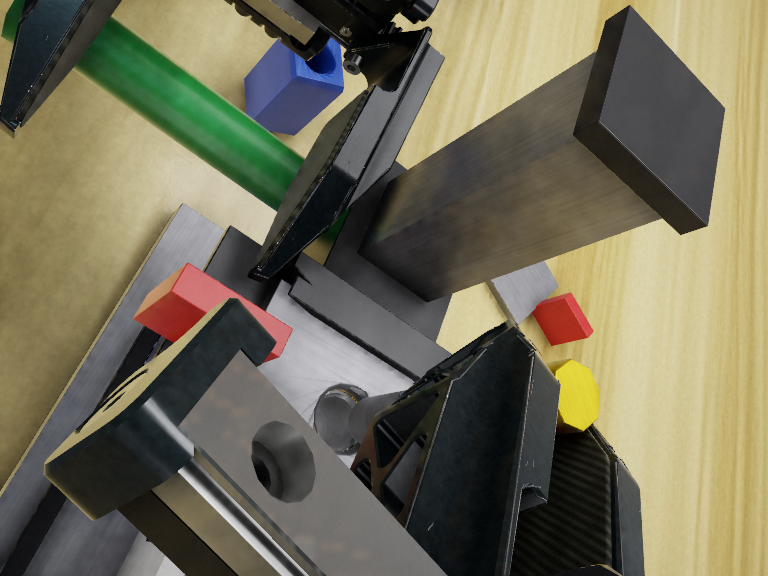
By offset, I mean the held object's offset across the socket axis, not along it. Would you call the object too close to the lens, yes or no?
No

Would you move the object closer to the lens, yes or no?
Yes

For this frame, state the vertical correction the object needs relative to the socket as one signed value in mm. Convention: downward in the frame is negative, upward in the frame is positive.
+1.6 mm
